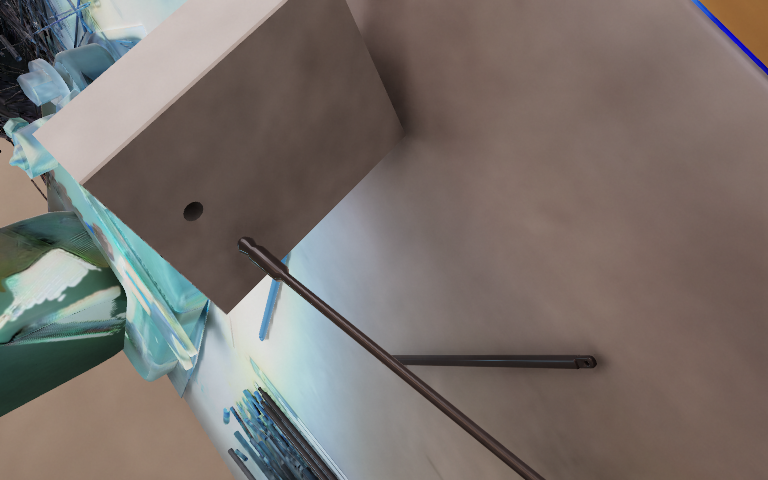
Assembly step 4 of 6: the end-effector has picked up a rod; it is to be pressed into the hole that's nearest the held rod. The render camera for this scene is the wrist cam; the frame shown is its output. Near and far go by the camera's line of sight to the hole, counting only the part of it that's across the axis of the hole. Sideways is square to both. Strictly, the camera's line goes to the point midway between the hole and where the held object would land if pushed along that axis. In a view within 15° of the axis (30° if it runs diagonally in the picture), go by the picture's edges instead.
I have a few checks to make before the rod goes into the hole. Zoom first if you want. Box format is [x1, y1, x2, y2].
[160, 150, 360, 350]
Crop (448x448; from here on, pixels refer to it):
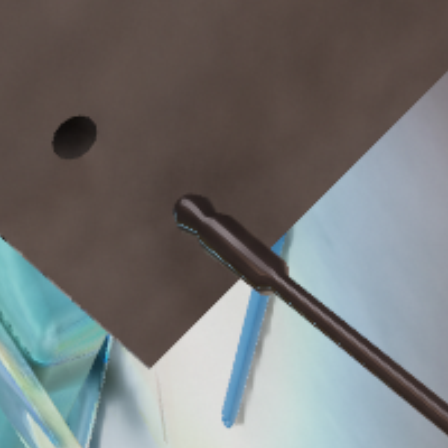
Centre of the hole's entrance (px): [74, 137]
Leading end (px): [183, 205]
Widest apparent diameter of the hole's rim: 49 px
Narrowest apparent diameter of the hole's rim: 38 px
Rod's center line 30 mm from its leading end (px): [397, 379]
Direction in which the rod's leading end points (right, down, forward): [-0.69, -0.47, 0.55]
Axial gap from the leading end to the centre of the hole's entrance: 12.5 mm
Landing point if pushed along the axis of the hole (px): [113, 144]
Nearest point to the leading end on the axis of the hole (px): [144, 200]

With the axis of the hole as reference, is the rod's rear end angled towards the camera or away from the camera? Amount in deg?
Away, 2°

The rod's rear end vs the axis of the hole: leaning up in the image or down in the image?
Up

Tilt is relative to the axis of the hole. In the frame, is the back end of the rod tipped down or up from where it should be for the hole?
up

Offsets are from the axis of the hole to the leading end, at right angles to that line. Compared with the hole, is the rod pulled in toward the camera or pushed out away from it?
Pushed out

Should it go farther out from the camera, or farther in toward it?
Farther in toward the camera, 4.1 mm.
